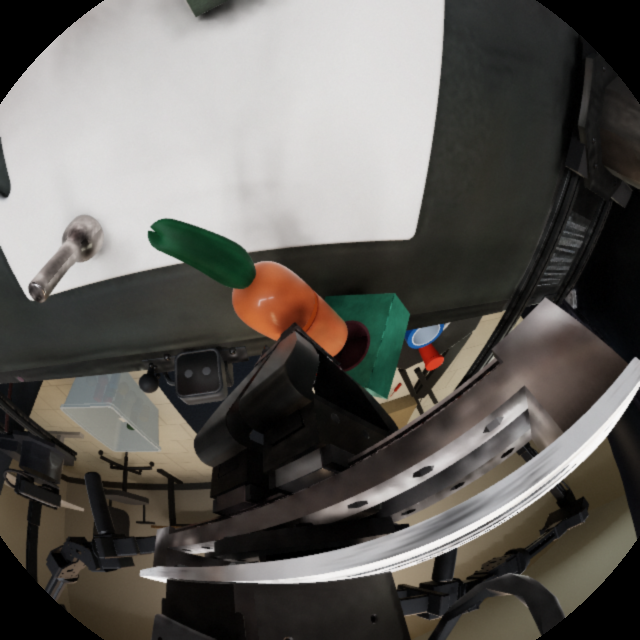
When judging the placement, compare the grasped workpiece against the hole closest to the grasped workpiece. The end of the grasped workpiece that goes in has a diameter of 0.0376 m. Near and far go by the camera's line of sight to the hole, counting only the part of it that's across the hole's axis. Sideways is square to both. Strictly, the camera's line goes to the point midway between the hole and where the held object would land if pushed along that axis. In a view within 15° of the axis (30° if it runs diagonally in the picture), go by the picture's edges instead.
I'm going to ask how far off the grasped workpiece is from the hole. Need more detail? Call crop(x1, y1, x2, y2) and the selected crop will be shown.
crop(150, 200, 460, 510)
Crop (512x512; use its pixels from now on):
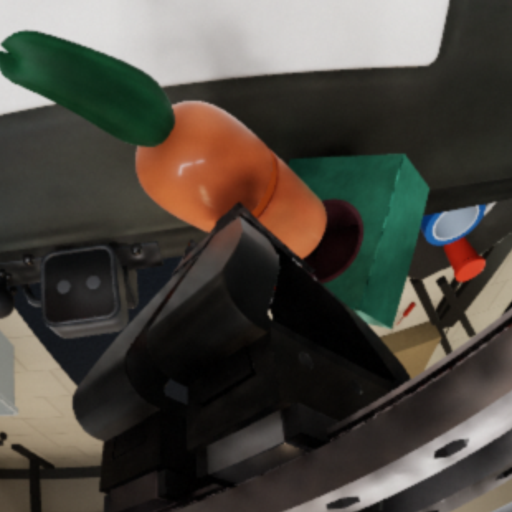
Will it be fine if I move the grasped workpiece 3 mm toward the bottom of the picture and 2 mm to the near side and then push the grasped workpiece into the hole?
Not yet. That move goes the wrong way. Swing the grasped workpiece's tail end 5° to the far side, pivoting on its leading end. Shift the grasped workpiece 3 mm toward the top of the picture and 2 mm to the near side. Then guide it straight in.
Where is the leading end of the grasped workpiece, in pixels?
x=291, y=226
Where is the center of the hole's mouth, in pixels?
x=321, y=240
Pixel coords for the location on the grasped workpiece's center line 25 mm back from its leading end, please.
x=256, y=202
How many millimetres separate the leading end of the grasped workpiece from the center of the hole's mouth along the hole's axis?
18 mm
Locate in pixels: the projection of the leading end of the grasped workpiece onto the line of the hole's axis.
x=298, y=223
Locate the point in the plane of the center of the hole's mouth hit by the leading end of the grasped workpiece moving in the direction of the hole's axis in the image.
x=314, y=243
